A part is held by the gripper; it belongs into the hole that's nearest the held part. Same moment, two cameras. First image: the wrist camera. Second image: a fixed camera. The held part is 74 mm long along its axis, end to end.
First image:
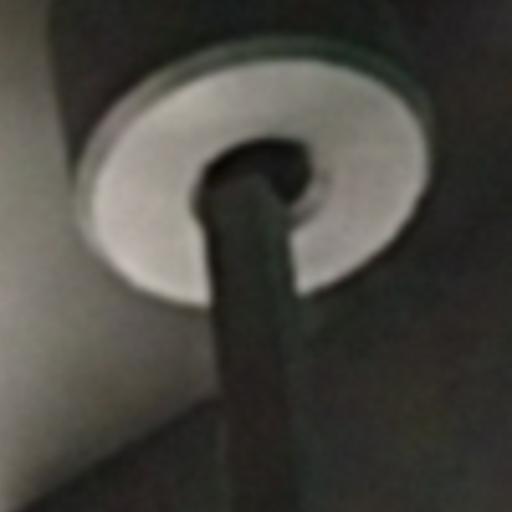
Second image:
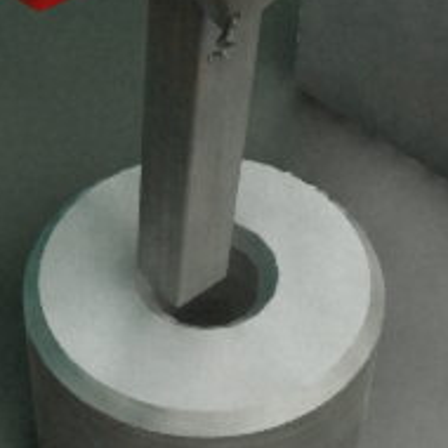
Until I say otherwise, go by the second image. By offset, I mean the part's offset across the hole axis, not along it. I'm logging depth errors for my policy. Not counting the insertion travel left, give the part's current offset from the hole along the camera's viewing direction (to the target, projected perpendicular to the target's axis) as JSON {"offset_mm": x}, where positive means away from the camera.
{"offset_mm": -3.8}
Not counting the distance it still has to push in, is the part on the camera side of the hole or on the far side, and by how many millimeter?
On the camera side, 3.8 mm.
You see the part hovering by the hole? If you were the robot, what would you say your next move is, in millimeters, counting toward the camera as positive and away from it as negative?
-3.8 mm
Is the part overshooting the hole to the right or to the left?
left
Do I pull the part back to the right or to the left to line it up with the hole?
right
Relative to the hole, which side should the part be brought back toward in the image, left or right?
Right
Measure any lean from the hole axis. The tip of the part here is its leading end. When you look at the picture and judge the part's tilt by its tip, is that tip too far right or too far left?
The tip is too far left.
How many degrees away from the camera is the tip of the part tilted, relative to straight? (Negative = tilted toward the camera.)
6°
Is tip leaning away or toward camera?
away
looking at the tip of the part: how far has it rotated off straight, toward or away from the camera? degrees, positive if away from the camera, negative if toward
+6°
